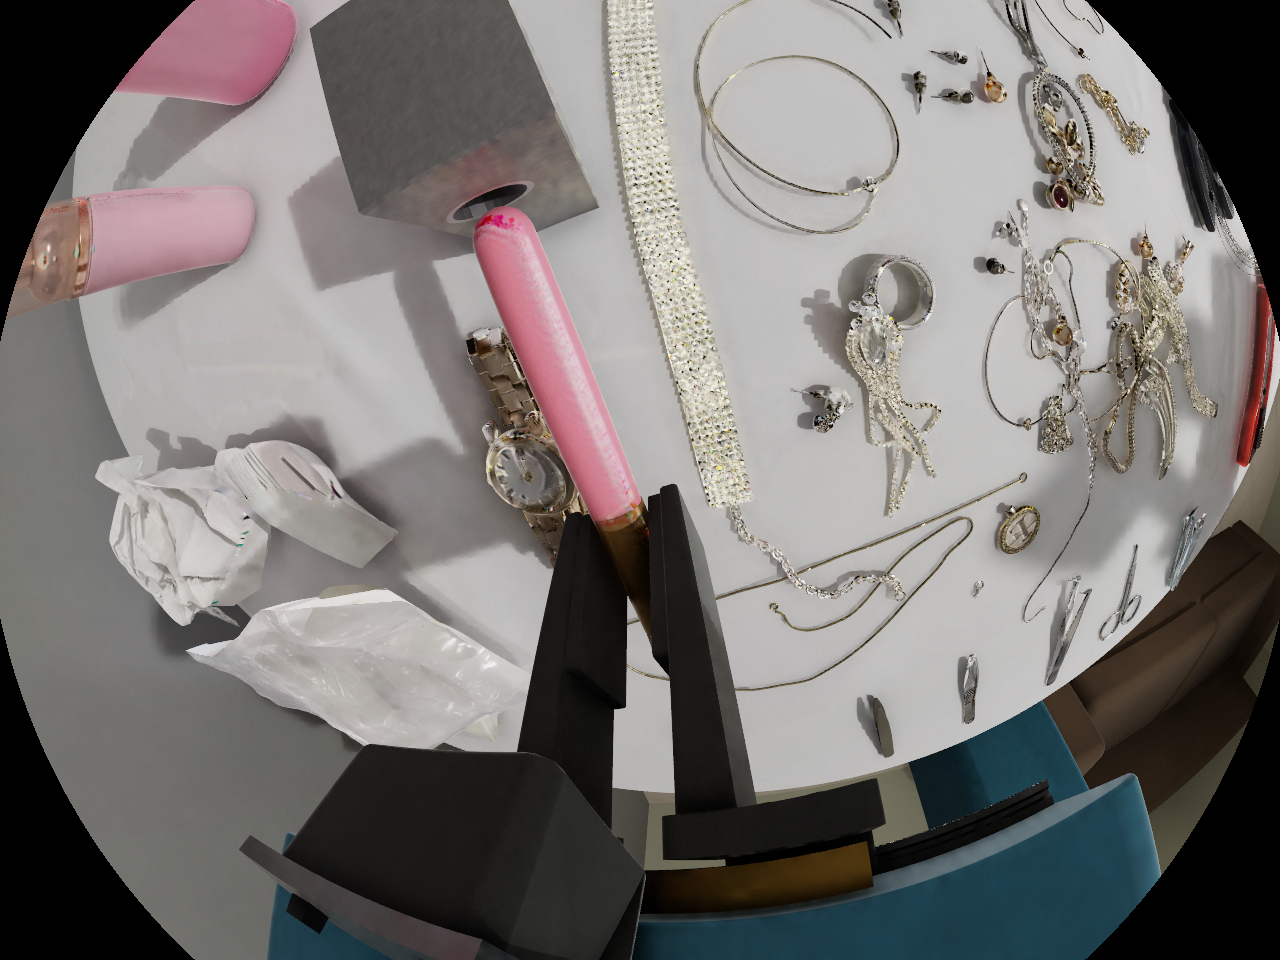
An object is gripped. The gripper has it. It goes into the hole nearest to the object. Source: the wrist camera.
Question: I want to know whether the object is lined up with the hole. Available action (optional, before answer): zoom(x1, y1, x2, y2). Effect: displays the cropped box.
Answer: zoom(380, 150, 690, 460)
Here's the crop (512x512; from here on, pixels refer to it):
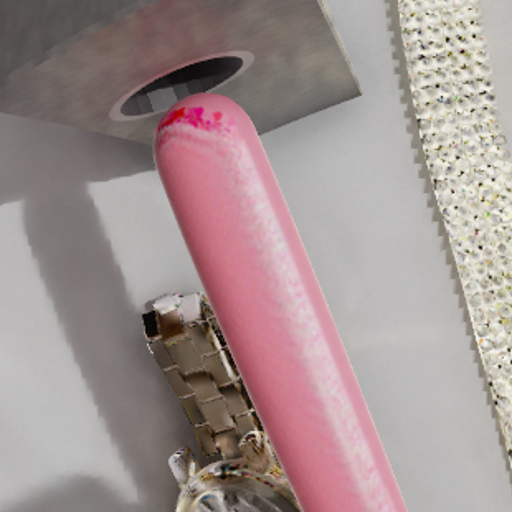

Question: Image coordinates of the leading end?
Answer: (185, 99)

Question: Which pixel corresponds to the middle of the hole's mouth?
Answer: (181, 86)

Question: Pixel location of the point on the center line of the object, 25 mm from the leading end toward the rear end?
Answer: (258, 276)

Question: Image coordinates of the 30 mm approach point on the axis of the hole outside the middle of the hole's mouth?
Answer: (269, 308)

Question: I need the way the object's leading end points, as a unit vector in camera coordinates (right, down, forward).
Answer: [-0.35, -0.86, -0.37]

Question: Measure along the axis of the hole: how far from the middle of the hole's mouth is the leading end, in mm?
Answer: 1 mm

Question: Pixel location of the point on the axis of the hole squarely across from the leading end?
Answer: (183, 92)

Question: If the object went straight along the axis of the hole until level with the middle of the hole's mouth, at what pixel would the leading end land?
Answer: (183, 93)

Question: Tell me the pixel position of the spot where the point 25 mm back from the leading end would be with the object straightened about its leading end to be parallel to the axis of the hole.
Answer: (256, 277)

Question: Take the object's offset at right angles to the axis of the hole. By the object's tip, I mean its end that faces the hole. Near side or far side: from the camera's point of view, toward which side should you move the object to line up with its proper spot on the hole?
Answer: Near side

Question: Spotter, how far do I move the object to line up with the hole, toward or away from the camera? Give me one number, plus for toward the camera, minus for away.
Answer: +3 mm

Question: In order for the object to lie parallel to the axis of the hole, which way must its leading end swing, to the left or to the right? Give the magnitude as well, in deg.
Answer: right, 0.9°

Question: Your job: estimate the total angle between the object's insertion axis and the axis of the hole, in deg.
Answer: 2.0°
